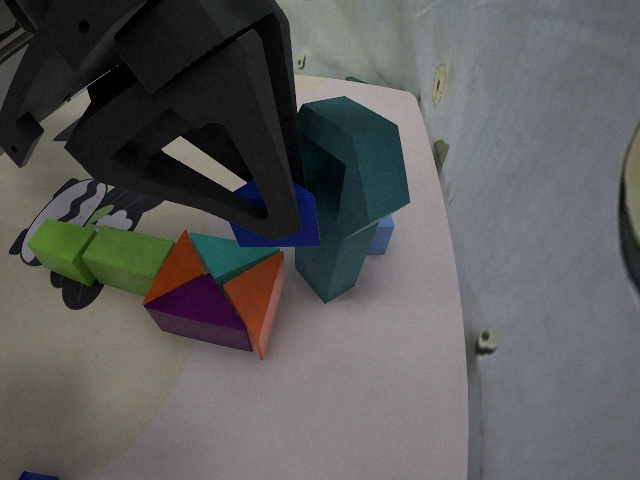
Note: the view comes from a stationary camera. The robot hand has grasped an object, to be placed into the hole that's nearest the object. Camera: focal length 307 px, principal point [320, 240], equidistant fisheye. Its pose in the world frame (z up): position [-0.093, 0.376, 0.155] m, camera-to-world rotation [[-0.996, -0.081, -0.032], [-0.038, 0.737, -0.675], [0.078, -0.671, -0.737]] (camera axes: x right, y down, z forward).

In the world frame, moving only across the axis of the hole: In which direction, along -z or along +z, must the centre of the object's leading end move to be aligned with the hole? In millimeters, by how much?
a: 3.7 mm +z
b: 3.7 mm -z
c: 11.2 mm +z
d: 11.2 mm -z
c
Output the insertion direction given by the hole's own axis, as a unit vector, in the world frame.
[-0.78, -0.62, 0.00]
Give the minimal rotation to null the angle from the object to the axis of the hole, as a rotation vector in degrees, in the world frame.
[5, -6, -5]
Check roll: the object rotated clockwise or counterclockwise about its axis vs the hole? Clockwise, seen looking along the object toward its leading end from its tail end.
Counterclockwise
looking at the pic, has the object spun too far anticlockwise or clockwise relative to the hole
anticlockwise
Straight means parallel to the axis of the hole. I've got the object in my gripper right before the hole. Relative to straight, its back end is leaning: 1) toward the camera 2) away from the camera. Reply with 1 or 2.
2
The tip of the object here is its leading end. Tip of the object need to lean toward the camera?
No
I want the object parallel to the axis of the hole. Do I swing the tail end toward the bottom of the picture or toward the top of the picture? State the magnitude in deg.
9.2° up
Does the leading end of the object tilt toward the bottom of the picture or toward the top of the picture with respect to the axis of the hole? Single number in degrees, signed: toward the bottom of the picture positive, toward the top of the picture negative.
-9.2
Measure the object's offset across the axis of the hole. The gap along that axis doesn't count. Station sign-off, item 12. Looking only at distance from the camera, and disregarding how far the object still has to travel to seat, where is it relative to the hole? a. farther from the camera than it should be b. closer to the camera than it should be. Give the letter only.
a
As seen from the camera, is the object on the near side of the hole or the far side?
far
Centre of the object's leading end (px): [297, 206]
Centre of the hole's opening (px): [319, 177]
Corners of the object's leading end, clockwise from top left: [272, 167], [314, 194], [321, 245], [284, 215]
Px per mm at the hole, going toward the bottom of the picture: 2.4
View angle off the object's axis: 67.3°
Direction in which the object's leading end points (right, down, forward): [0.75, -0.54, 0.39]
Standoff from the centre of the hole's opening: 10.4 mm
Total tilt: 9.4°
